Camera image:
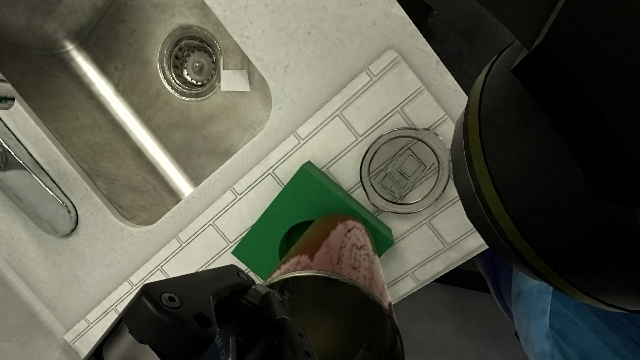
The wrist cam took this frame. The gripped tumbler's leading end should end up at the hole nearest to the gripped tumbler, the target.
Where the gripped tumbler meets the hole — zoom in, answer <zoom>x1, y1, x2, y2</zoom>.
<zoom>240, 130, 470, 360</zoom>
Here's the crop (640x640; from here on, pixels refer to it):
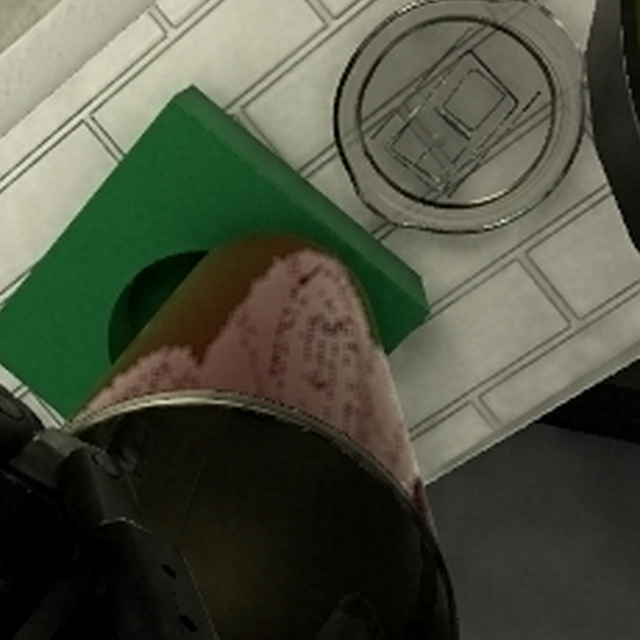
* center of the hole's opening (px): x=205, y=347
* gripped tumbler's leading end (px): x=273, y=327
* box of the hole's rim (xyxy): [108, 251, 306, 440]
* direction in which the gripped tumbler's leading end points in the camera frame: [0.14, -0.15, 0.98]
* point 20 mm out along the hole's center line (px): x=195, y=373
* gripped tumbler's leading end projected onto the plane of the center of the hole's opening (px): x=275, y=317
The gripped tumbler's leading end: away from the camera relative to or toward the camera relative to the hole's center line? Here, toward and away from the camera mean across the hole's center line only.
toward
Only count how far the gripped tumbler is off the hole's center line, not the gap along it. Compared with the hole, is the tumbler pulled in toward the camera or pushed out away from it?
Pulled in
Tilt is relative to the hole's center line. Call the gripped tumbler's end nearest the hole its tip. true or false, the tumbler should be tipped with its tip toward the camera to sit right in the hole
true
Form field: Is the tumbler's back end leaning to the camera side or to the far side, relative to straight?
The back end leans 1.6° to the camera side.
